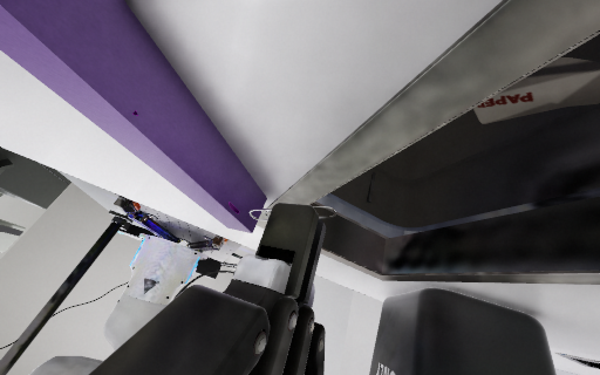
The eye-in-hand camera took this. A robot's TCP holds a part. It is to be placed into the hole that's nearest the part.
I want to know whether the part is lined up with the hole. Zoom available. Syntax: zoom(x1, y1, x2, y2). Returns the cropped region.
zoom(190, 160, 310, 280)
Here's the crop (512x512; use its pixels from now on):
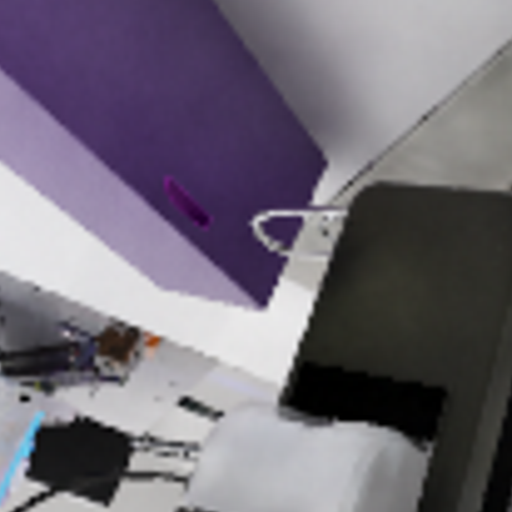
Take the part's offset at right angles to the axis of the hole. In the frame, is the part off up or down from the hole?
down
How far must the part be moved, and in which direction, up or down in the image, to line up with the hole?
2.0 mm up
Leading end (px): (256, 234)
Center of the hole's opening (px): (187, 205)
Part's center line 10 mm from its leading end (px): (325, 233)
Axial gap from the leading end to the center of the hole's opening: 1.12 cm
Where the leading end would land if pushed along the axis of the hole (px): (184, 220)
